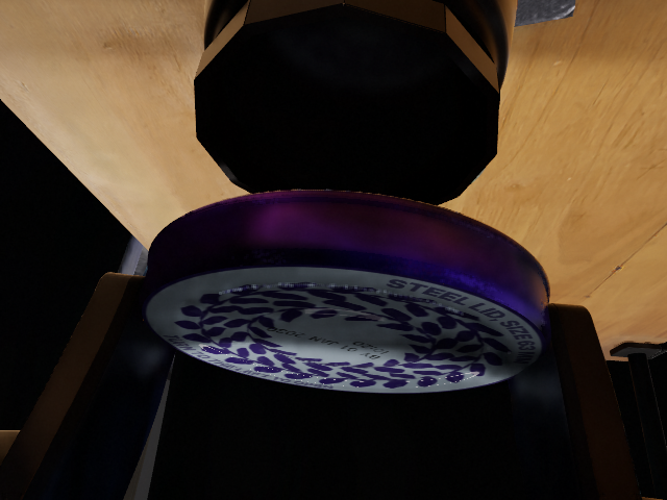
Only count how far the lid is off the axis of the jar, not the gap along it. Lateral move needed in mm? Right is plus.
-2.6 mm

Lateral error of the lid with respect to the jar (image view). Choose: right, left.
Right

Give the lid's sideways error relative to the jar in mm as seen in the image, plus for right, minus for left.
+2.6 mm

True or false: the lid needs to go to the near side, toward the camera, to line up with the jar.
True

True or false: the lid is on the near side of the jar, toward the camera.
False

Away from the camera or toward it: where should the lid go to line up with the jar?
Toward it
